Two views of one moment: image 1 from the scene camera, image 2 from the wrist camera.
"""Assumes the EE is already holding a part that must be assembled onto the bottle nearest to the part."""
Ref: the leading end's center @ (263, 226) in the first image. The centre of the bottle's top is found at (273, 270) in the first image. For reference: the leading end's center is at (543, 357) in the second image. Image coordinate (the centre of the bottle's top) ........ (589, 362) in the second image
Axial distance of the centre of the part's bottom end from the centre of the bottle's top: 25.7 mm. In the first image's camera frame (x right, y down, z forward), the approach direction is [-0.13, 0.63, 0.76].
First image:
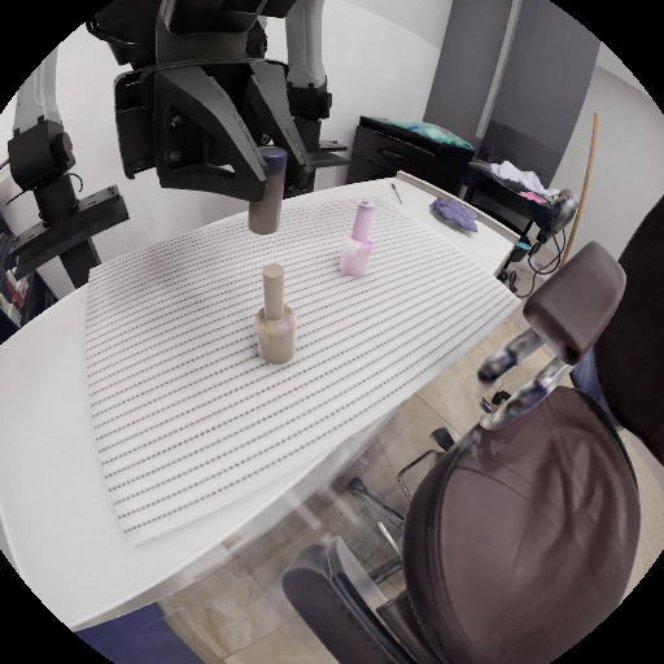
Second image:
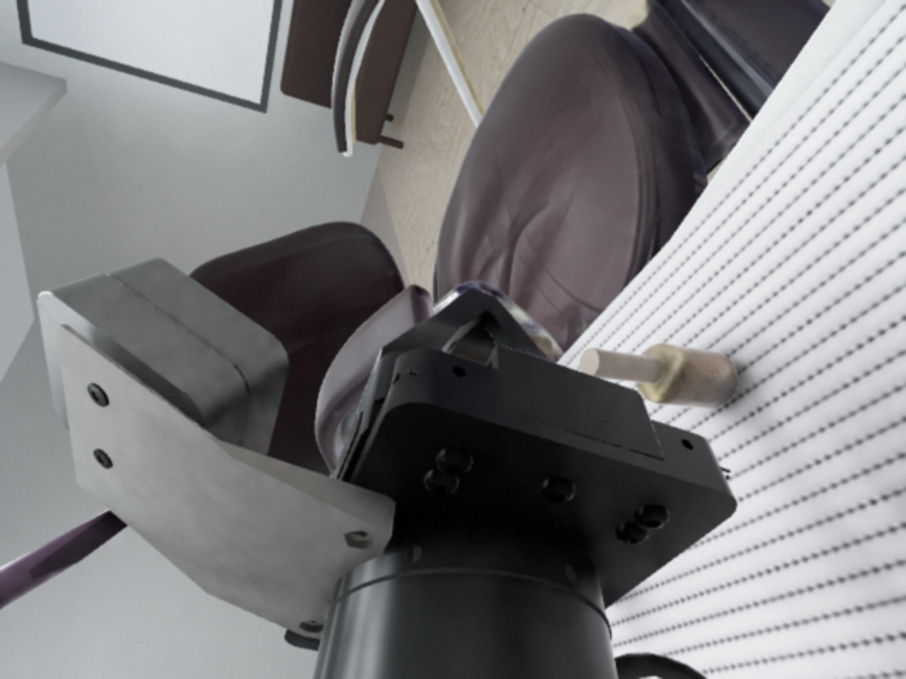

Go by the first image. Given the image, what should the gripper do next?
Swing the part's rear end 4° to the left and 6° further from the camera, pivoting on its leading end. Shift the part 4.5 mm to the right and 1.7 mm nearer to the camera. Then slide it straight on.
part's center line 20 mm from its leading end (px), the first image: (266, 189)
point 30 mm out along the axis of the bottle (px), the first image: (273, 220)
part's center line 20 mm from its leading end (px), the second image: (495, 346)
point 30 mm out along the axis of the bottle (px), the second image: (526, 354)
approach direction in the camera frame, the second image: [0.90, 0.12, 0.41]
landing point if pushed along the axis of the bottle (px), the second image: (596, 364)
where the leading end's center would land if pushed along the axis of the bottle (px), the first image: (264, 268)
